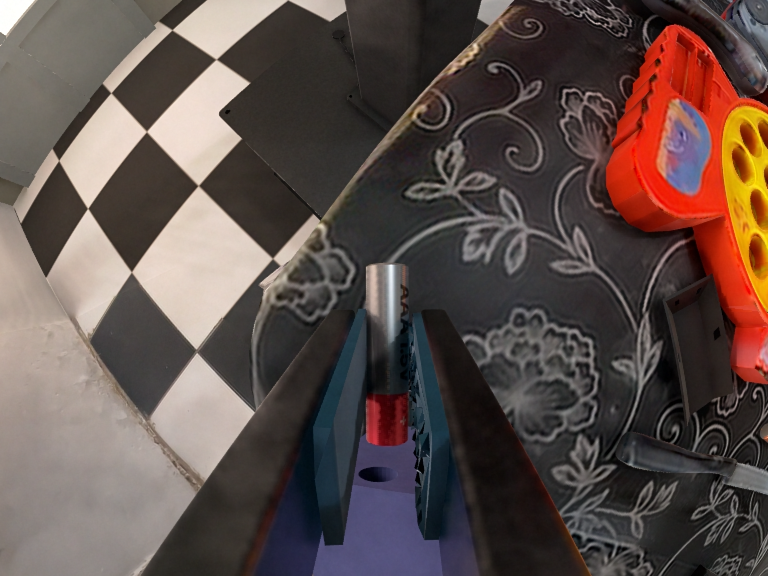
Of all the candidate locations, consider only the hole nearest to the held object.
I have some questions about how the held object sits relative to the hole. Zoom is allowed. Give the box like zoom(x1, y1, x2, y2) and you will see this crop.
zoom(220, 236, 560, 576)
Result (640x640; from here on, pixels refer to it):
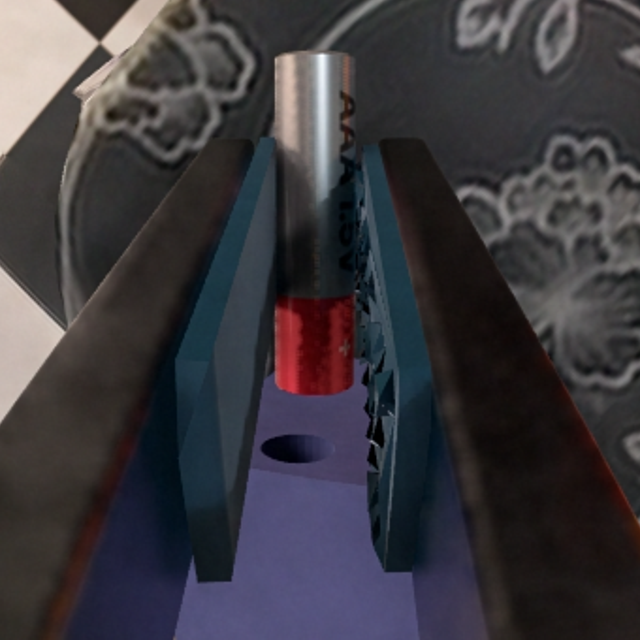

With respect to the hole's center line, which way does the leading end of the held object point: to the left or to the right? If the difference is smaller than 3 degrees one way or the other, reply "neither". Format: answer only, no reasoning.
neither

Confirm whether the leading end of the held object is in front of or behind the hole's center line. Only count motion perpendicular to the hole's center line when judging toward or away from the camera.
In front

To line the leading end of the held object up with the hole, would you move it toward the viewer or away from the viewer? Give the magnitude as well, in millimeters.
9.0 mm away

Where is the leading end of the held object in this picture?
[314, 392]

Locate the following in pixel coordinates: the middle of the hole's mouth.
[297, 448]

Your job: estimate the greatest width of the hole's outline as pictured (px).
74

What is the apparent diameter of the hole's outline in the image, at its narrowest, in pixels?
29

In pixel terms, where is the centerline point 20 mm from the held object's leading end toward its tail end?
[315, 244]

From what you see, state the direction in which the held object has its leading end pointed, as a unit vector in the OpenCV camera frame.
[0.00, 1.00, -0.07]

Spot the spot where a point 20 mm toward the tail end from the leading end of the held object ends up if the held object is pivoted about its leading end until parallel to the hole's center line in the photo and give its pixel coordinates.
[316, 244]
